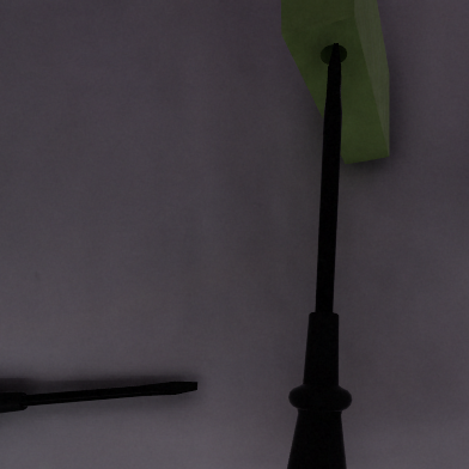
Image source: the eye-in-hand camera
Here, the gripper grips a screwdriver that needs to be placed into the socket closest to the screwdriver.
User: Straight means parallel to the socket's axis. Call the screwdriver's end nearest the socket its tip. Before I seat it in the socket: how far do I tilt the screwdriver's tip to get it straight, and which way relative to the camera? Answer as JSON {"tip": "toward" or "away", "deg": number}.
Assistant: {"tip": "toward", "deg": 2}
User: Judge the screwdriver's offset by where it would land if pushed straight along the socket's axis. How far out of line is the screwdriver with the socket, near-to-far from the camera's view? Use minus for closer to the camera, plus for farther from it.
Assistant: -6.8 mm
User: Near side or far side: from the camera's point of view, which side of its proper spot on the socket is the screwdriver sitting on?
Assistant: Near side
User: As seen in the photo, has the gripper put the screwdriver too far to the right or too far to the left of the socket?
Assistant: It has put it too far to the right.
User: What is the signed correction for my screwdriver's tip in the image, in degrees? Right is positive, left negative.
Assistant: -3°
